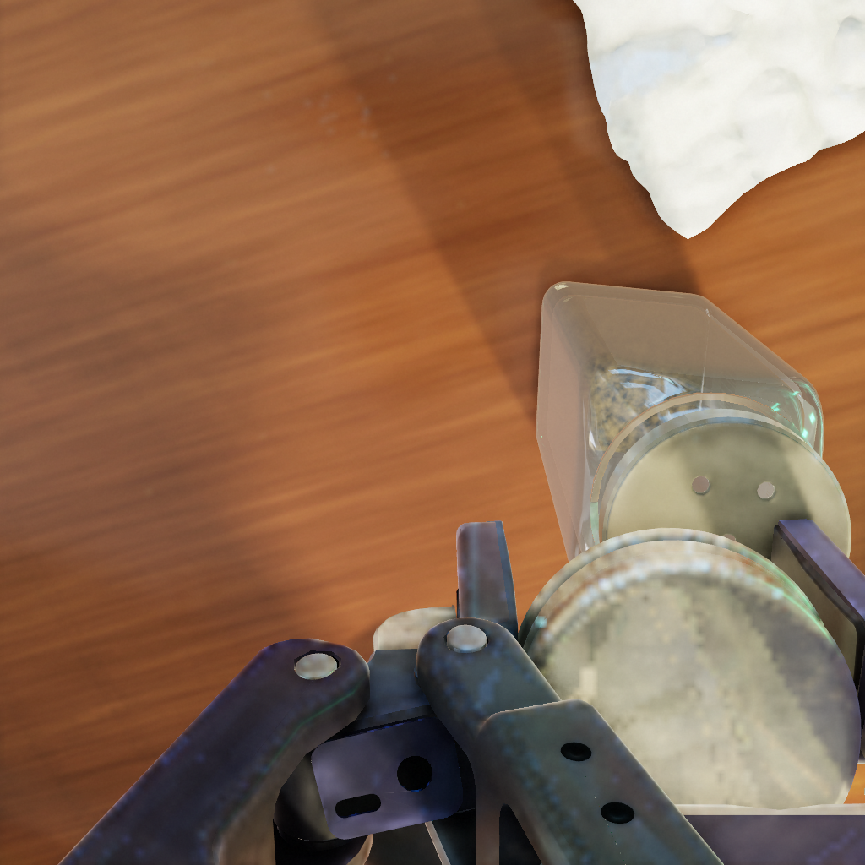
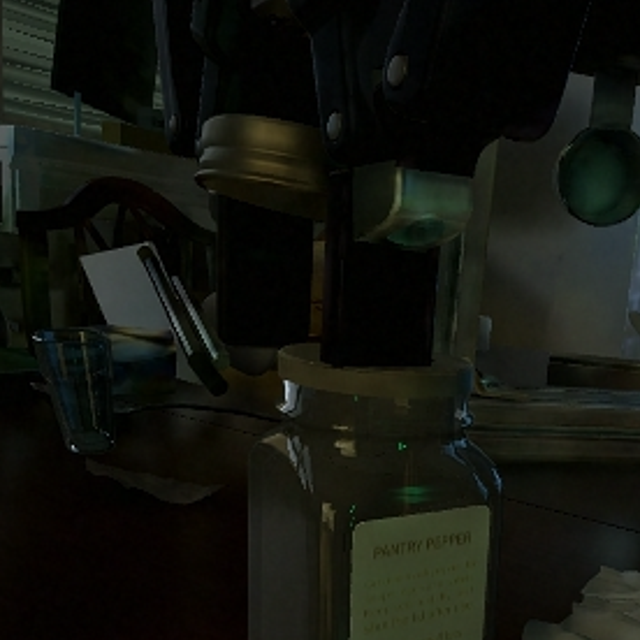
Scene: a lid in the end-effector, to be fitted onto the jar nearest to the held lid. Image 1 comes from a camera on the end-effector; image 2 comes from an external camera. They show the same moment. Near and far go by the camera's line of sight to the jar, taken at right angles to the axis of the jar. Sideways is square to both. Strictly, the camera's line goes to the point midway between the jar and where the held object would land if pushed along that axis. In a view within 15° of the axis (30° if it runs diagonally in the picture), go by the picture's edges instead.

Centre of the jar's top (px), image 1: x=726, y=544
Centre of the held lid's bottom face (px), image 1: x=673, y=691
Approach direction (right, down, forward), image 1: [-0.01, -0.29, 0.96]
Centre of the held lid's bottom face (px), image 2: x=308, y=208
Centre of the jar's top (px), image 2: x=376, y=354
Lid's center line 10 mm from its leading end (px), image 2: x=316, y=160
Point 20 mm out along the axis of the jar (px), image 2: x=384, y=257
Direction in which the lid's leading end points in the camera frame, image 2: [-0.18, 0.98, 0.11]
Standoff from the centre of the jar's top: 28.4 mm
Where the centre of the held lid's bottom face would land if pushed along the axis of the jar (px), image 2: x=301, y=344
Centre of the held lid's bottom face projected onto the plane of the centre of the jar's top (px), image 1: x=632, y=599

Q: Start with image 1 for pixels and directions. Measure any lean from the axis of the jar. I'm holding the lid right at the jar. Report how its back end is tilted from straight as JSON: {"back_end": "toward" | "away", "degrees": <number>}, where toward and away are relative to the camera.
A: {"back_end": "toward", "degrees": 5.9}

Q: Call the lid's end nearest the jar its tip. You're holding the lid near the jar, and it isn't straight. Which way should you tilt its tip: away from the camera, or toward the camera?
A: toward

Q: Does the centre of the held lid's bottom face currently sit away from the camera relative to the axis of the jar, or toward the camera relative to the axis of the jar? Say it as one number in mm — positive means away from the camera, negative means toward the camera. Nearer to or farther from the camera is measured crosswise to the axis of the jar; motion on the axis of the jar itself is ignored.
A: 0.6

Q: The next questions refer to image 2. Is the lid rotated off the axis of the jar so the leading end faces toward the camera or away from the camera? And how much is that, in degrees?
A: Toward, 3.8°
